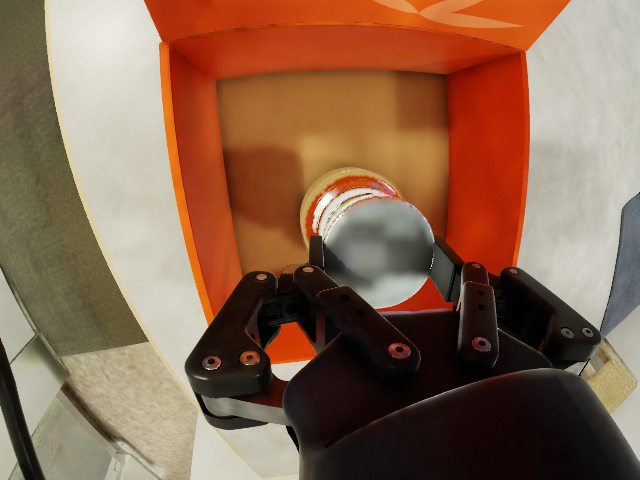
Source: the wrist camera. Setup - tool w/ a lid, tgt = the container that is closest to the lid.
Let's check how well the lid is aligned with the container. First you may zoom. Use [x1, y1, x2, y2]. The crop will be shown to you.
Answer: [280, 140, 490, 350]
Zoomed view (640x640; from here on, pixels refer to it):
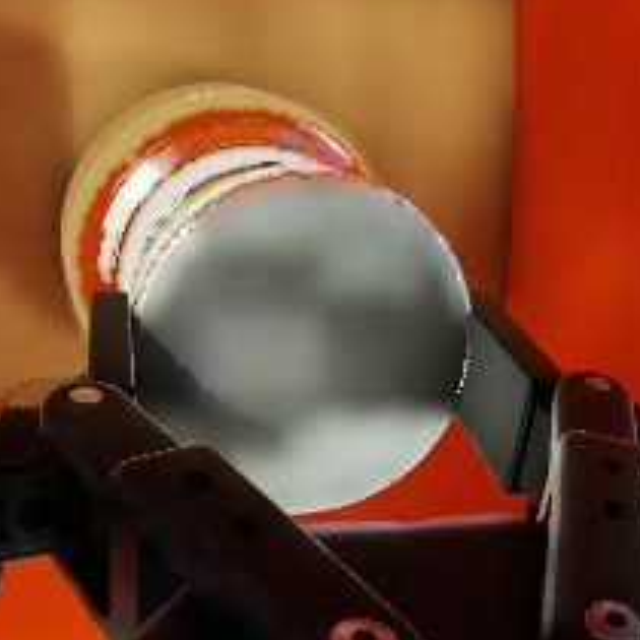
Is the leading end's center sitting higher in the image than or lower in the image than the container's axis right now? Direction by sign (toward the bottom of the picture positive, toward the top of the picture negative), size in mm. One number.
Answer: -2
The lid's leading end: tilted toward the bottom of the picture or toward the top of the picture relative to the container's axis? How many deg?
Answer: 8° down
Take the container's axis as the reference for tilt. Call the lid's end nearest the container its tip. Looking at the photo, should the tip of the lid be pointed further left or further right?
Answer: It should be pointed further left.
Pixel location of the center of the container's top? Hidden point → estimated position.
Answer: (264, 294)
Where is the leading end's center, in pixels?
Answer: (294, 333)
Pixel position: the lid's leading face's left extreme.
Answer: (126, 336)
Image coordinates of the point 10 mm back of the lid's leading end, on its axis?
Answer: (304, 346)
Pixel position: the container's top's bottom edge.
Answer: (257, 416)
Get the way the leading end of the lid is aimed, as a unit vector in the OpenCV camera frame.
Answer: [0.00, -0.19, 0.98]
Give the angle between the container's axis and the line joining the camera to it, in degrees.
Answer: 25
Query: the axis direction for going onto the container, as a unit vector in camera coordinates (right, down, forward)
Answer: [-0.13, -0.33, 0.94]
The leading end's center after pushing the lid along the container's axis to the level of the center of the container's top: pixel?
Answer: (255, 287)
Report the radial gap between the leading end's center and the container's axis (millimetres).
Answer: 3
